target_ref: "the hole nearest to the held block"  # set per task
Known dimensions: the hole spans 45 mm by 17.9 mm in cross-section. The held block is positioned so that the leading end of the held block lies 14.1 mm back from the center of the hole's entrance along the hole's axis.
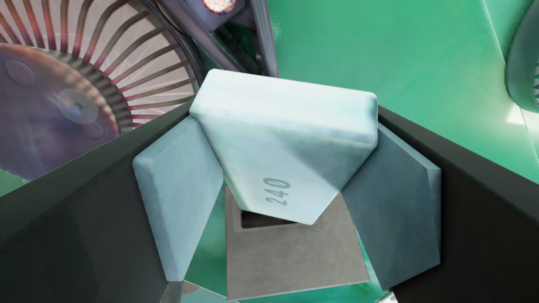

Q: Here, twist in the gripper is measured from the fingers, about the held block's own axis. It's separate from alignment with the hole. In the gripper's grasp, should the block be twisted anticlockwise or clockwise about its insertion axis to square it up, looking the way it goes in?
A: Anticlockwise

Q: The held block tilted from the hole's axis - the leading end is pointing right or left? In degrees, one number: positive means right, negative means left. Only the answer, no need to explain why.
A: 5

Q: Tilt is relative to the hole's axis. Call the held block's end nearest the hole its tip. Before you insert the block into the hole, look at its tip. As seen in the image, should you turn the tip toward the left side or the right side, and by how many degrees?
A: The left side, 5 degrees

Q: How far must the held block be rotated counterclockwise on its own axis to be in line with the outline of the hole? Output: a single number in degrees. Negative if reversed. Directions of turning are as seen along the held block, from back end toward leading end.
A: 19

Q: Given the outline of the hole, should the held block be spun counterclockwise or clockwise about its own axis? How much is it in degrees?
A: 19 deg counterclockwise
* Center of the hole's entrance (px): (275, 210)
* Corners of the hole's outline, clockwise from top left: (239, 200), (306, 194), (312, 221), (241, 229)
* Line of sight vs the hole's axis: 14 deg
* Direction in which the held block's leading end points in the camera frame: [0.02, 0.48, 0.88]
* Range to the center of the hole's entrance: 14.7 cm
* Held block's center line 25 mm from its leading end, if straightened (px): (283, 191)
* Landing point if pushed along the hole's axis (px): (275, 210)
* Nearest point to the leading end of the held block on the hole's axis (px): (277, 205)
